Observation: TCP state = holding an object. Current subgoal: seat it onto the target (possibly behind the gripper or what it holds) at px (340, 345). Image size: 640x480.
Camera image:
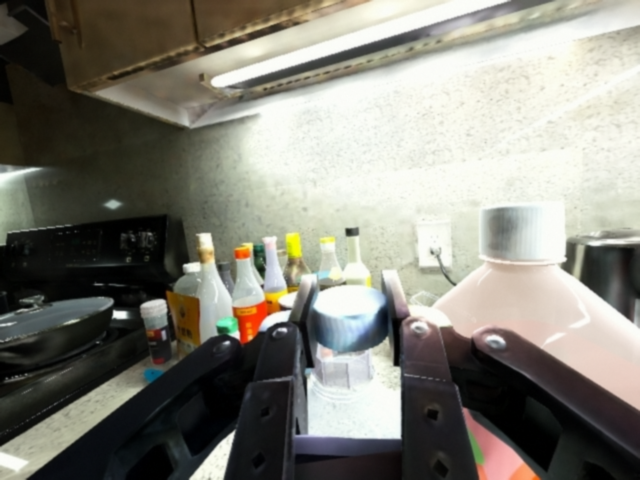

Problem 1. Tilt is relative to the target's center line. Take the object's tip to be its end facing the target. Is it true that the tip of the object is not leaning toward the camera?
Yes
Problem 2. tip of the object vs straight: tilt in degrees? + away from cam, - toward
+5°
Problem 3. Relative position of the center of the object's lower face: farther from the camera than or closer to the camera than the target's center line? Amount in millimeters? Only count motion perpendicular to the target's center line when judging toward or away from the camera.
farther, 0.3 mm
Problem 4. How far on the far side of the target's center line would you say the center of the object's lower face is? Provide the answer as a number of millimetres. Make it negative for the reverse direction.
0.3
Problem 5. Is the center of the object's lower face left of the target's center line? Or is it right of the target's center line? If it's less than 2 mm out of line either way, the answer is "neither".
right
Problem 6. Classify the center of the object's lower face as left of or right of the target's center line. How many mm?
right, 4.8 mm
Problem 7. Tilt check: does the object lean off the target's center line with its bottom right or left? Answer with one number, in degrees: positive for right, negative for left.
0
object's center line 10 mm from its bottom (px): (348, 307)
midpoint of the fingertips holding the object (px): (349, 290)
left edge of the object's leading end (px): (312, 331)
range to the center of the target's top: 12.2 cm
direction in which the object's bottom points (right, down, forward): [0.09, 0.98, 0.19]
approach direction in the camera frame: [0.09, 0.99, 0.11]
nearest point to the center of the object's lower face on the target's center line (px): (339, 330)
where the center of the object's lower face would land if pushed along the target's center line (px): (351, 344)
